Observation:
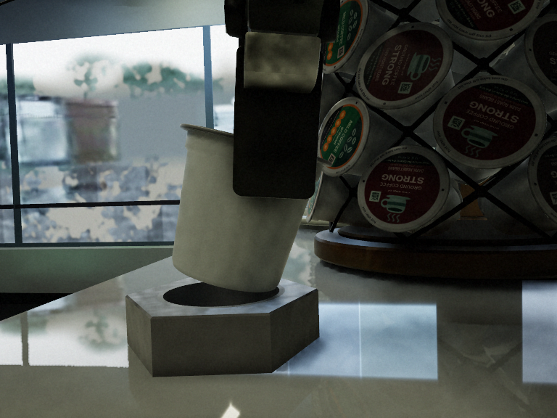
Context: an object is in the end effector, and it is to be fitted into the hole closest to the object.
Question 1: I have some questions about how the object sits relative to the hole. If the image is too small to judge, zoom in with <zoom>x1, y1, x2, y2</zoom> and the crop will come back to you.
<zoom>90, 160, 340, 410</zoom>
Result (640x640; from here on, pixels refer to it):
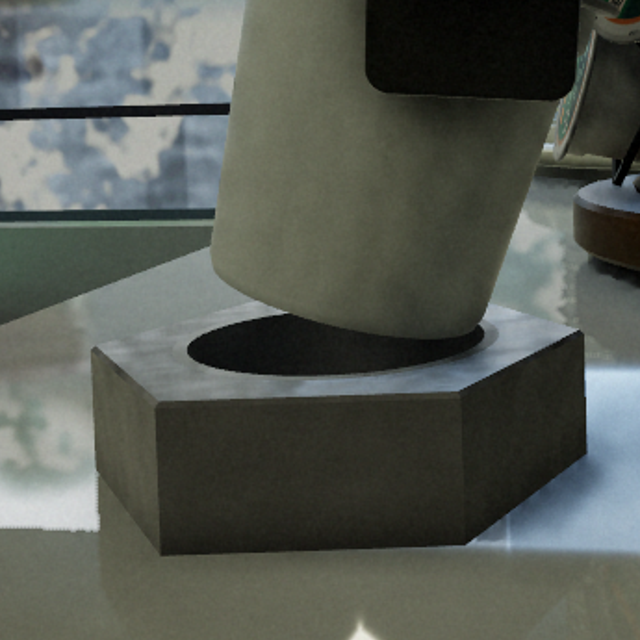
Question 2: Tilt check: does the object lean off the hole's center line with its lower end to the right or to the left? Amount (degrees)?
Left, 15.4°
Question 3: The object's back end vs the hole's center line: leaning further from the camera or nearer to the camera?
Nearer
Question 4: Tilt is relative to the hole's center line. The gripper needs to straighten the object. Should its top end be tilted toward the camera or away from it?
away
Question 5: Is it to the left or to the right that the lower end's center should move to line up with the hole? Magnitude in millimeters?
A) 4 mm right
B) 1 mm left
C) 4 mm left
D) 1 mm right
B
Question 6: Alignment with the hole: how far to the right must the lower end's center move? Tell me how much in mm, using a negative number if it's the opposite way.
-1
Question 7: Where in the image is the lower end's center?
[345, 293]
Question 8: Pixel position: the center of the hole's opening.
[338, 337]
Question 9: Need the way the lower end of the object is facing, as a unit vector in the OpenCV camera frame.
[-0.25, 0.97, 0.08]
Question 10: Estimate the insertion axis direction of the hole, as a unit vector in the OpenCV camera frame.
[0.03, 1.00, 0.04]
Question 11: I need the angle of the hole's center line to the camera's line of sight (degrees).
77.4°
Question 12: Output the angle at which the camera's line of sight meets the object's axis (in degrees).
75.5°
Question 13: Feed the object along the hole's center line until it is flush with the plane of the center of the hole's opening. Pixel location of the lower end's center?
[347, 342]
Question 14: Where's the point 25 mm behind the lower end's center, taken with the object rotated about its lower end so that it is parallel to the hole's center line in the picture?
[339, 102]
